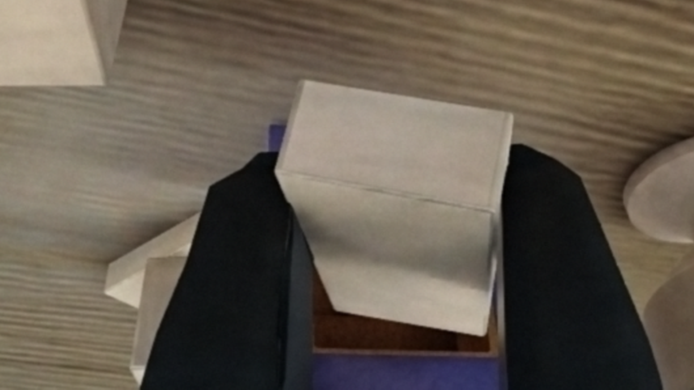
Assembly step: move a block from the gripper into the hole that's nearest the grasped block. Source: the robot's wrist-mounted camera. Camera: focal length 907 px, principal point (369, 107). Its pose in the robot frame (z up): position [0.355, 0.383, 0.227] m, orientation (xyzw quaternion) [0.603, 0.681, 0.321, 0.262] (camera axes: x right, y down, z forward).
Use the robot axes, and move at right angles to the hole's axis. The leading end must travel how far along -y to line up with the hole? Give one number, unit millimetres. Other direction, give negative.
1

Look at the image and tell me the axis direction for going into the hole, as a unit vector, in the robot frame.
[1.00, 0.00, 0.00]

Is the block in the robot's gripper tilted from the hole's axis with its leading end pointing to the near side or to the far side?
Far side

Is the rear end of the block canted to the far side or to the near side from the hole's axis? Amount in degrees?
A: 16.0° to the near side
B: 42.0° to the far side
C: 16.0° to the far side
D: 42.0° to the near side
A

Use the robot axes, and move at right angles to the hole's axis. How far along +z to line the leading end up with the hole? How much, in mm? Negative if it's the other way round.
-2

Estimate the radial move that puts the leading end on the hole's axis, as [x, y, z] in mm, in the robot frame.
[0.0, -1.0, -2.2]

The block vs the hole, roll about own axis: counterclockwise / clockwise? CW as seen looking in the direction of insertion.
Clockwise

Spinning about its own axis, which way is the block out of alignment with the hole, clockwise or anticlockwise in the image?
It's out clockwise.

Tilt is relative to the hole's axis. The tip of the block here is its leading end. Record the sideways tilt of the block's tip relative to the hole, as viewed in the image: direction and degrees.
Right, 8.0°

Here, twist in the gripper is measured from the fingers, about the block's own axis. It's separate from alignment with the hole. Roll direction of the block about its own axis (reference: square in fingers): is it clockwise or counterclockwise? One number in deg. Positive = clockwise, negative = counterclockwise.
12.3

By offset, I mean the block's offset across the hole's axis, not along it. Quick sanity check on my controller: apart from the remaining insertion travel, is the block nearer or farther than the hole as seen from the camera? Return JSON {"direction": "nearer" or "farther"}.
{"direction": "nearer"}

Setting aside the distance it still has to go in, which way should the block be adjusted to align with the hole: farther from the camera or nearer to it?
Farther

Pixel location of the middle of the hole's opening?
(399, 303)

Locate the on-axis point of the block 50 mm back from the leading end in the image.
(398, 175)

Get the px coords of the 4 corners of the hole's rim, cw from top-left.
(312, 255), (478, 262), (491, 352), (312, 348)

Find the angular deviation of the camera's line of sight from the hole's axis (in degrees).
30.6°

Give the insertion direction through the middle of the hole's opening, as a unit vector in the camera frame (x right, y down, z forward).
[-0.13, 0.65, 0.74]

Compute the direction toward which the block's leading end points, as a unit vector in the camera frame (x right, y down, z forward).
[0.09, 0.48, 0.87]

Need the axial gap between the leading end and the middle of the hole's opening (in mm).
10 mm

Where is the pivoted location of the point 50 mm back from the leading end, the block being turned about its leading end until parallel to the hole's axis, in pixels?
(473, 110)

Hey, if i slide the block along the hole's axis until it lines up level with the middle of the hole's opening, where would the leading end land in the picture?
(405, 313)
